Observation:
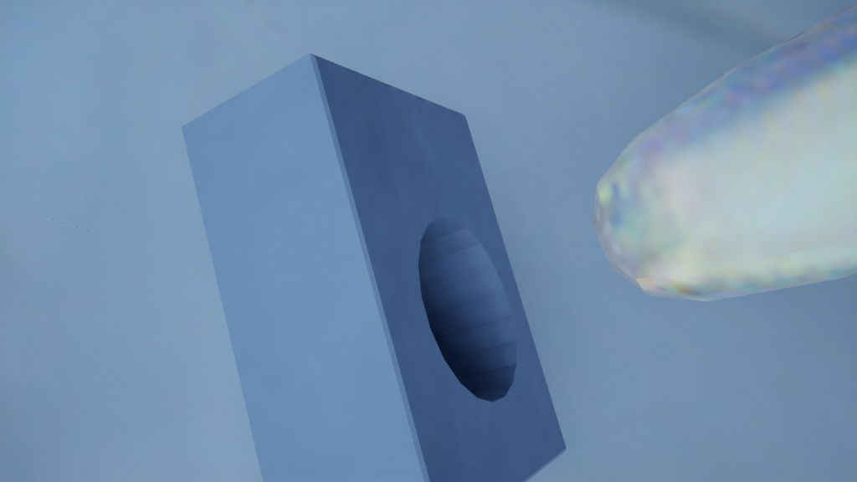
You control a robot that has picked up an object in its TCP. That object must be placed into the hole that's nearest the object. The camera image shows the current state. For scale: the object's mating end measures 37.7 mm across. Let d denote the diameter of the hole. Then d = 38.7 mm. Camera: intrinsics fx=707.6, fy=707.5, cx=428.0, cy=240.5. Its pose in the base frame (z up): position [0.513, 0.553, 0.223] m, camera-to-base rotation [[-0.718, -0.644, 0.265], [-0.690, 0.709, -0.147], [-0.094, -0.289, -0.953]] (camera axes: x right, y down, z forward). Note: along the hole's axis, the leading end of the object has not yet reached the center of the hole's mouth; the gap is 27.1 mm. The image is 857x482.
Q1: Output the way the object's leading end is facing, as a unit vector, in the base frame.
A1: [0.44, 0.82, -0.37]
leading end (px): (605, 246)
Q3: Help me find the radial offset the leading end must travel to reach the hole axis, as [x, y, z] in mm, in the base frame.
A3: [-2.1, 7.4, 9.8]
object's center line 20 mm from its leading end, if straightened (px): (704, 213)
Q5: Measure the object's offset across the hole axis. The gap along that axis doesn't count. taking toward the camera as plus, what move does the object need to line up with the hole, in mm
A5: +12.1 mm
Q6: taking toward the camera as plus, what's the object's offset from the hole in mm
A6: -12.1 mm
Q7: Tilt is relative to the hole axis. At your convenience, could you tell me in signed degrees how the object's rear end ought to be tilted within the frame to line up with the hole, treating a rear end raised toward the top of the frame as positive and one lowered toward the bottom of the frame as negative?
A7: -5°
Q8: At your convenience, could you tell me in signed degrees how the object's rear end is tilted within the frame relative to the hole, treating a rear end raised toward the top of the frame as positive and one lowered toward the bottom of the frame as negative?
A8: +5°
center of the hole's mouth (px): (471, 306)
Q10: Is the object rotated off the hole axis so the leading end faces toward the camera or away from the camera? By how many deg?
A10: 6° toward
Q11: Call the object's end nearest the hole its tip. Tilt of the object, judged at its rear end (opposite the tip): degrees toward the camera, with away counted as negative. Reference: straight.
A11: -6°
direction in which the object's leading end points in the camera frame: [-0.85, 0.40, 0.35]
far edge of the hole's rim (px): (506, 294)
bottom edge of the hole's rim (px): (502, 398)
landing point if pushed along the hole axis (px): (489, 284)
